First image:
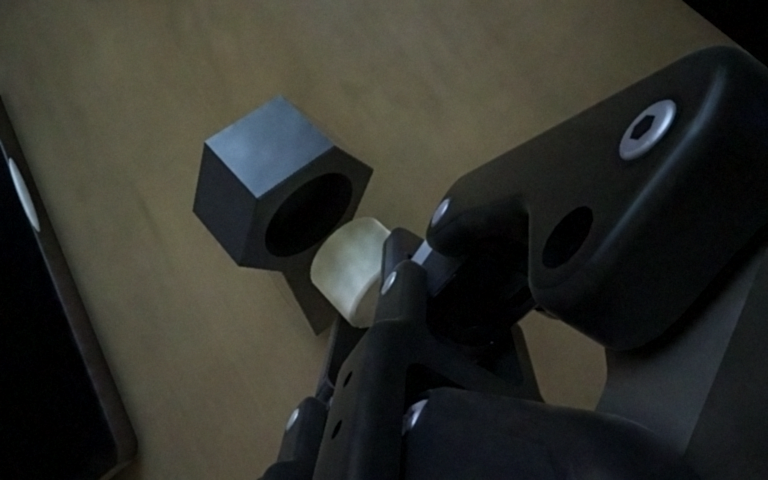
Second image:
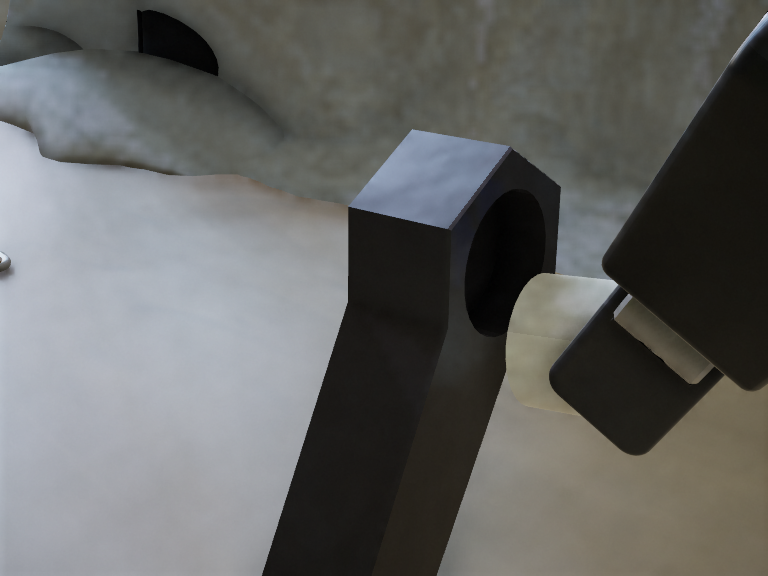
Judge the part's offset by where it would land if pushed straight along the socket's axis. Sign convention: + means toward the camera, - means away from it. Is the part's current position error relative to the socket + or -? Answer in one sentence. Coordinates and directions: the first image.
The error is -.
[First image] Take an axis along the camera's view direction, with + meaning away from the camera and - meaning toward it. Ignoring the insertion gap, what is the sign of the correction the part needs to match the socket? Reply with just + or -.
-
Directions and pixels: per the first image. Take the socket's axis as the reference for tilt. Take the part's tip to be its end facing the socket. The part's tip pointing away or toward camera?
away
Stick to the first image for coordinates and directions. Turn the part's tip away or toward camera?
toward
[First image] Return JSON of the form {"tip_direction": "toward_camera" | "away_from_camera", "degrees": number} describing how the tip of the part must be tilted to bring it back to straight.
{"tip_direction": "toward_camera", "degrees": 7}
